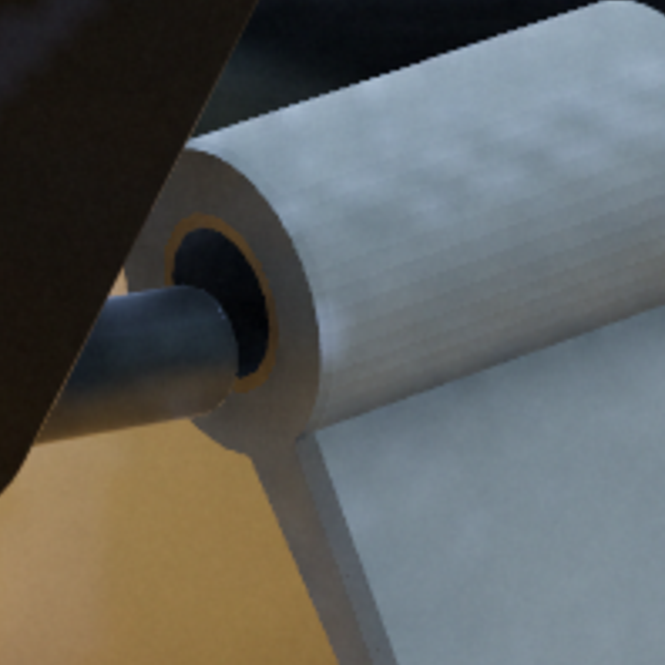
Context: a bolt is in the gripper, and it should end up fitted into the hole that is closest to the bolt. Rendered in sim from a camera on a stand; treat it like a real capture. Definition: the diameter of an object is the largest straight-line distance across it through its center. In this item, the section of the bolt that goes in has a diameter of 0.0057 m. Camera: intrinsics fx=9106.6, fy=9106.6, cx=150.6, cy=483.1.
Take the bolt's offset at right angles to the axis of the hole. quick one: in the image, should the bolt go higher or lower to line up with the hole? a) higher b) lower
a
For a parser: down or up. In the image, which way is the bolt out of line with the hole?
down
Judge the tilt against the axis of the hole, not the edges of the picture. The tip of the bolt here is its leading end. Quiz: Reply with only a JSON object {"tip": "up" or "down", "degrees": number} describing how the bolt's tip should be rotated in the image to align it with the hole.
{"tip": "up", "degrees": 7}
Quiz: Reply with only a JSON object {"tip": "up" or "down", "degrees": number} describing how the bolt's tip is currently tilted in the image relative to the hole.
{"tip": "down", "degrees": 7}
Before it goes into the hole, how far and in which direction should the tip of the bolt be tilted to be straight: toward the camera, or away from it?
6° toward the camera
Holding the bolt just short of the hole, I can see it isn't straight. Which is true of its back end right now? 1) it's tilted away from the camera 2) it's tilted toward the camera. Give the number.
2
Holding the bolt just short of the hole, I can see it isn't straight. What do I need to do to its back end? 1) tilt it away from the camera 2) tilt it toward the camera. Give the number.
1
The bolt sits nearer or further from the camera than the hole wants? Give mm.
Nearer, 1.8 mm.
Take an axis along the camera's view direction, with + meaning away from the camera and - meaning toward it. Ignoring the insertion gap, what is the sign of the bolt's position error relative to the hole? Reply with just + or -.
-
